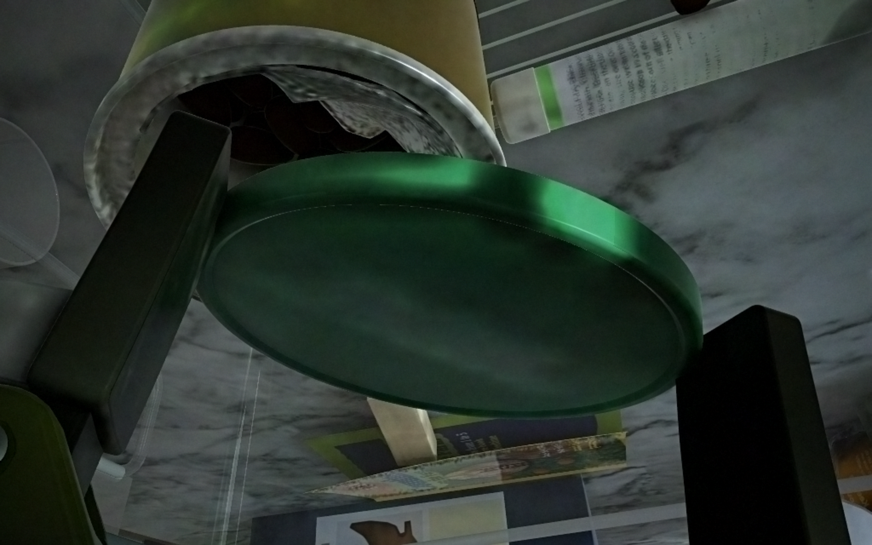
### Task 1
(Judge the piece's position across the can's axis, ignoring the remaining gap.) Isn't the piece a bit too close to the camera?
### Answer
Yes
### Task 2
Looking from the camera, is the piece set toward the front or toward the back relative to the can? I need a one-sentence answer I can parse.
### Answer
It is set toward the front.
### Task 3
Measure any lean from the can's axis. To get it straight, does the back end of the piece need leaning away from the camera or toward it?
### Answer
Toward the camera
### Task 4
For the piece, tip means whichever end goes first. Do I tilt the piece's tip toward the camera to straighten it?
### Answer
No.
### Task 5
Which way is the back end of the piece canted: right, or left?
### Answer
It's canted left.
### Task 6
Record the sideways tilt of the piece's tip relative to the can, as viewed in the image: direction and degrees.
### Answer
Right, 11°
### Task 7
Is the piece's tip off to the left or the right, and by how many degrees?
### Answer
The right, 11°
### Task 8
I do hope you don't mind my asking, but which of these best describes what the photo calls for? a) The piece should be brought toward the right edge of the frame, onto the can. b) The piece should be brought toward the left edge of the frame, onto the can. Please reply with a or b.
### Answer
b
